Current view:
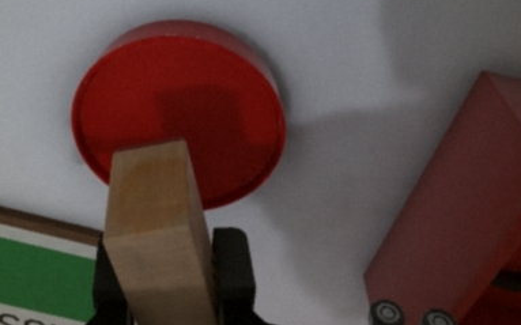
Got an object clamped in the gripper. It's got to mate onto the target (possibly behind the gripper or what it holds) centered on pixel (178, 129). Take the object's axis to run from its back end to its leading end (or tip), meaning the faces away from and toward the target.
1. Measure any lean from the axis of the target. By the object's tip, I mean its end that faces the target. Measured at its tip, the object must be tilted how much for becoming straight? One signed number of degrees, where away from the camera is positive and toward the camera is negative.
-2°
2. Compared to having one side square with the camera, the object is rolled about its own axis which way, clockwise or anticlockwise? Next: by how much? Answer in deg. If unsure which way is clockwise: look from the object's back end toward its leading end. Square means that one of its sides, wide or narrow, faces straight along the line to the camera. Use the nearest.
12 degrees anticlockwise
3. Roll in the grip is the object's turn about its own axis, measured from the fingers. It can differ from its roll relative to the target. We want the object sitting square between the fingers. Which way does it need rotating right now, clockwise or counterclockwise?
It needs rotating clockwise, by 13°.
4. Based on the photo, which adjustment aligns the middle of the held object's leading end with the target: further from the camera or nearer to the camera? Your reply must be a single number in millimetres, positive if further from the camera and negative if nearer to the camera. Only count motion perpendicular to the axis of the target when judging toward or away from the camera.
-4
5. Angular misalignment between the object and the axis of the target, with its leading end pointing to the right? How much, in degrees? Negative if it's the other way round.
-7
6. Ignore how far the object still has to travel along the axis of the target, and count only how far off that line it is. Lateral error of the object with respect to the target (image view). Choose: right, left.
Right
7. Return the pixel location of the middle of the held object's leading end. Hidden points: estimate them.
(169, 209)
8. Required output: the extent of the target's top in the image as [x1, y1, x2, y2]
[77, 38, 279, 203]
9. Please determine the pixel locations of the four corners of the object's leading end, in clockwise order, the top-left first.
(115, 147), (182, 135), (215, 261), (158, 271)
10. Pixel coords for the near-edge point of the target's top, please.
(193, 39)
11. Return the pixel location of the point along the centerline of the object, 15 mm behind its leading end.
(170, 255)
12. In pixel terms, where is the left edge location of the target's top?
(77, 112)
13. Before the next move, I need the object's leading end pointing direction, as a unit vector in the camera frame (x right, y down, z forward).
[-0.07, -0.55, 0.83]
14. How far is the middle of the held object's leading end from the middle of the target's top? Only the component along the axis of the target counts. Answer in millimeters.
28 mm
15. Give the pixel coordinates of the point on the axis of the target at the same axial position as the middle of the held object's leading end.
(166, 195)
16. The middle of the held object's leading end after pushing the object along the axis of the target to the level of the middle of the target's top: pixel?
(180, 142)
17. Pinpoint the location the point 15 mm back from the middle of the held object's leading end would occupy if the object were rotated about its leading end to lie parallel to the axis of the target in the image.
(161, 255)
